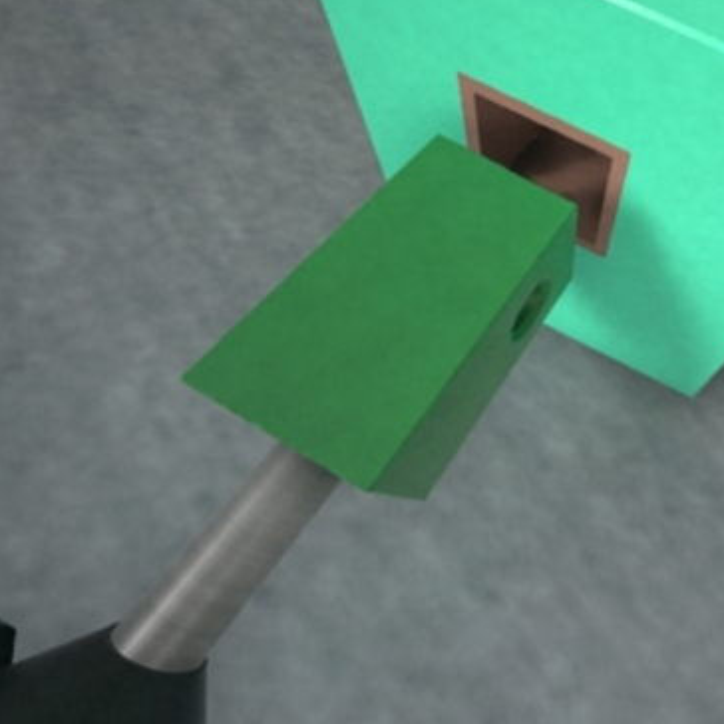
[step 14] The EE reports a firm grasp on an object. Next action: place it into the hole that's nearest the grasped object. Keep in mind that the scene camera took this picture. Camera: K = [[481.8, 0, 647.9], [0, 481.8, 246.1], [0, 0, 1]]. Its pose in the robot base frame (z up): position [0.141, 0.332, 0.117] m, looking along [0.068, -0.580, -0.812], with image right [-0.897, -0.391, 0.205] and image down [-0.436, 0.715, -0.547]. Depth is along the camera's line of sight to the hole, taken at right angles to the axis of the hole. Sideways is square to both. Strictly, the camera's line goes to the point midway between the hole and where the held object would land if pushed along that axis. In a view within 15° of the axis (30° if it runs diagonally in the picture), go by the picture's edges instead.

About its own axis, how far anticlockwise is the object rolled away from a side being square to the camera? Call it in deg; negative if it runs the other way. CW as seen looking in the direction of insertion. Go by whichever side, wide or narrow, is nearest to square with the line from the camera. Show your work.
Across its leading end, its midline runs from [452, 180] to [575, 245]
Square to the camera, that would run from [452, 165] to [570, 256]
So it's rolled about 23° anticlockwise
So: 23
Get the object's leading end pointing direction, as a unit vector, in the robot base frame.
[-0.03, -1.00, 0.08]
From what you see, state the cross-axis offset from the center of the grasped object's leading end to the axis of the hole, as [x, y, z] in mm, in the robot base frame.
[0.3, 0.0, 0.0]
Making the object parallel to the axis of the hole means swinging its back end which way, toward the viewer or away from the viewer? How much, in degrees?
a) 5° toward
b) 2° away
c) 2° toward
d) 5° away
a
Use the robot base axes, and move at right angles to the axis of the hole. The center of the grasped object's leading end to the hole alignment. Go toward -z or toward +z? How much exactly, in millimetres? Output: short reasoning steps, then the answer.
Move to the right ≈ -0.2 mm, along [-0.92, 0.00, -0.39]
Move away from the viewer ≈ 0.1 mm, along [0.39, 0.00, -0.92]
z: -0.2 × -0.39 + 0.1 × -0.92 = 0.0 mm
So: 0.0 mm
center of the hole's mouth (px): [540, 177]
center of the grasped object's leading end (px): [513, 212]
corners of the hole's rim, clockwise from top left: [473, 92], [612, 158], [594, 245], [484, 191]
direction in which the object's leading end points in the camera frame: [0.43, -0.74, 0.51]
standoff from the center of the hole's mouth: 8.5 mm
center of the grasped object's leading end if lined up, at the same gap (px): [511, 212]
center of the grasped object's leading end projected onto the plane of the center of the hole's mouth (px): [542, 177]
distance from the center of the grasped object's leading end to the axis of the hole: 0.3 mm
